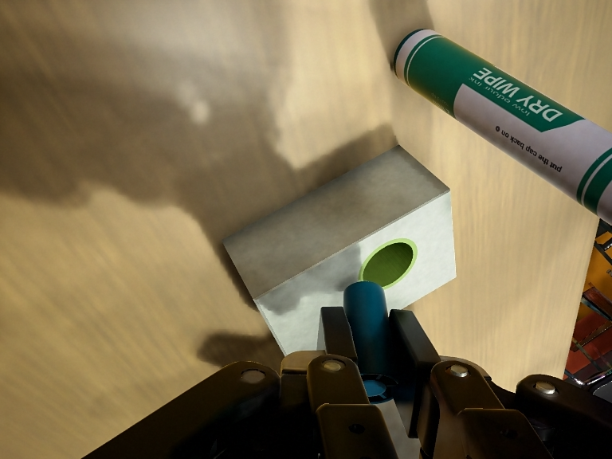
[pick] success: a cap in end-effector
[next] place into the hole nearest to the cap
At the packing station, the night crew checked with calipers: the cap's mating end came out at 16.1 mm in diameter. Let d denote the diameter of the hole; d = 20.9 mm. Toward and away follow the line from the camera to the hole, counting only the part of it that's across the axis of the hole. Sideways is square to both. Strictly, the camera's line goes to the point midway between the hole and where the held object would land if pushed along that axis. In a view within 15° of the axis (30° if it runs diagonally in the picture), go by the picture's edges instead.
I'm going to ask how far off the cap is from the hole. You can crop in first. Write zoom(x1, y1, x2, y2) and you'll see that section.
zoom(230, 170, 510, 450)
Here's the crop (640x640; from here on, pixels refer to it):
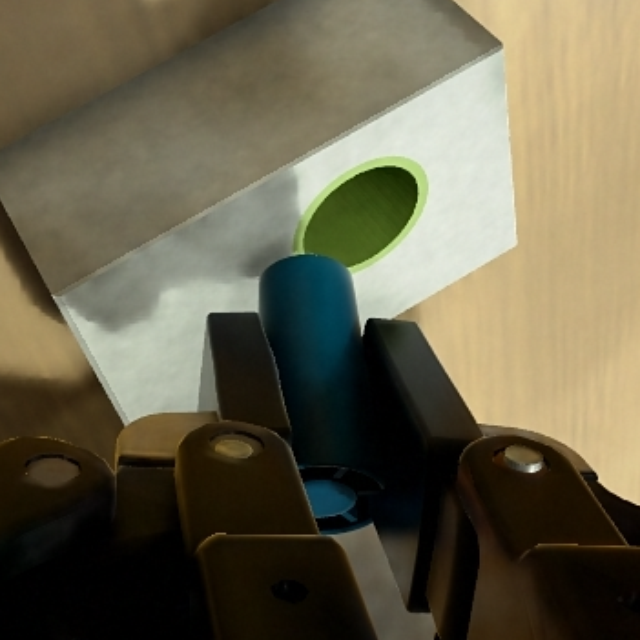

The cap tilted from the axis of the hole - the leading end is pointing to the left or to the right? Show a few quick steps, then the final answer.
Leading end at (305, 282)
30 mm back along its center line: (317, 464)
If it were straight, that would be at (422, 436)
The difference has a component of 98.2 px to the left
At about 7.68 px/mm, that's 98.2 / 7.68 = 12.8 mm
Its tail end leans asin(12.8 / 30) = 25° that way, so its leading end points to the right
Answer: right

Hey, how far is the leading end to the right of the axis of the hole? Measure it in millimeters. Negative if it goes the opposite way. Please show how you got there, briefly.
Leading end at (305, 282), hole at (361, 219)
Gap along the axis ≈ 7.5 mm
Pushed straight in, it lands at (280, 249)
Its miss has a component of 82.0 px to the left
Scale that way ≈ 6.53 px/mm
Offset = 82.0 / 6.53 = 12.6 mm
Answer: -12.6

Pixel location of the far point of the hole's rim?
(383, 249)

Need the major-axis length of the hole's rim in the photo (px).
135 px

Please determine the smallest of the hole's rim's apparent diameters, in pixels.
77 px

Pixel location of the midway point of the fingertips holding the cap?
(304, 382)

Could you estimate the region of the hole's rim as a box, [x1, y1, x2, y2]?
[303, 165, 418, 269]

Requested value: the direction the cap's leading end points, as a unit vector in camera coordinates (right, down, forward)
[0.03, -0.70, 0.72]

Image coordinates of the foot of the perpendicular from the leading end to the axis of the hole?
(388, 250)
